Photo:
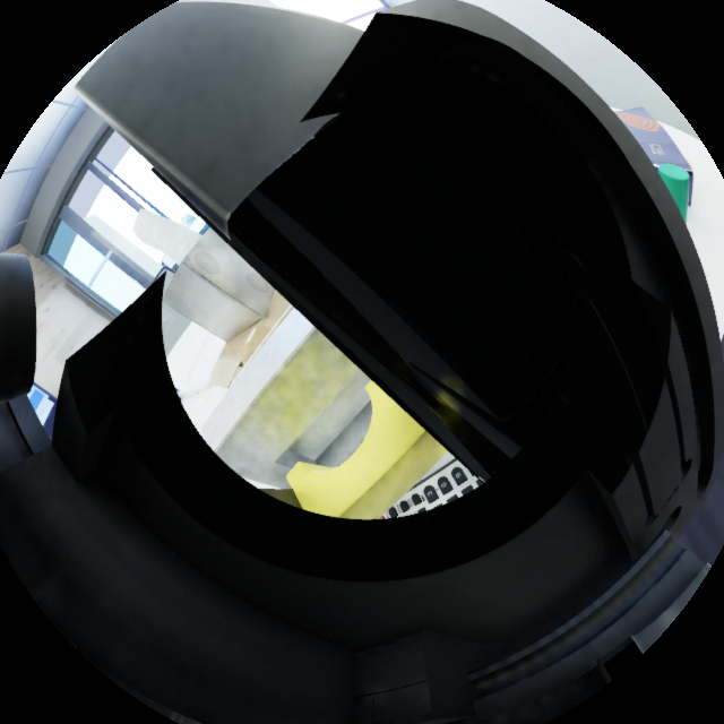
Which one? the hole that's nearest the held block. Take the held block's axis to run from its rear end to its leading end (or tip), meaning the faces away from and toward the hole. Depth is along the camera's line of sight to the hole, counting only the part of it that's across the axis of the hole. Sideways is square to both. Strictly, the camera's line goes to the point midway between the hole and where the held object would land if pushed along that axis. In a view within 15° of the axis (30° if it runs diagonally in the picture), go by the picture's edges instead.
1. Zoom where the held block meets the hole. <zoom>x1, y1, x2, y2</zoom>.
<zoom>200, 300, 440, 540</zoom>
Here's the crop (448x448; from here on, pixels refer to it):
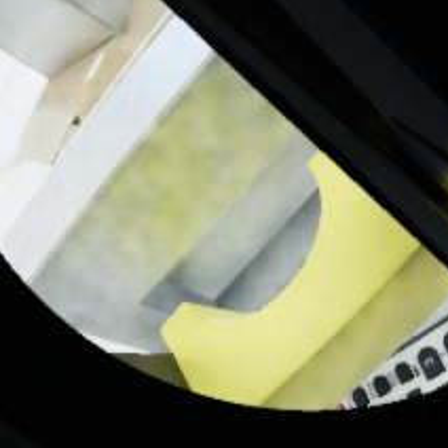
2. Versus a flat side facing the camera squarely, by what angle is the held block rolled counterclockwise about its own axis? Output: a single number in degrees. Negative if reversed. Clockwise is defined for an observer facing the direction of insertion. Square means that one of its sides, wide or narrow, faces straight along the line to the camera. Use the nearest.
22
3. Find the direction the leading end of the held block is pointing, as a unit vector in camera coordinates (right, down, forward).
[-0.51, -0.52, 0.69]
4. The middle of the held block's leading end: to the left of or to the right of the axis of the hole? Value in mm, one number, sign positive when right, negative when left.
-0.2
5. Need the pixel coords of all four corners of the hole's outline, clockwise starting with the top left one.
(322, 95), (393, 162), (232, 334), (138, 304)
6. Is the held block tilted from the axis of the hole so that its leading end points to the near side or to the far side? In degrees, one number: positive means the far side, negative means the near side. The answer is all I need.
-6
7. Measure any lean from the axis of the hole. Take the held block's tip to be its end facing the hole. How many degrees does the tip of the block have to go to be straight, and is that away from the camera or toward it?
6°, away from the camera
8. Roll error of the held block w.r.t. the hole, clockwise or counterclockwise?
counterclockwise
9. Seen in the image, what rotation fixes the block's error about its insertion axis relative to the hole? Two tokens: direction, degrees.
clockwise 4
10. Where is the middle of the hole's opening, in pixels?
(271, 232)
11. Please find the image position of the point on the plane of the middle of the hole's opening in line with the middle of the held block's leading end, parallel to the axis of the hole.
(270, 232)
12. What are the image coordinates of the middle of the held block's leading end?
(283, 250)
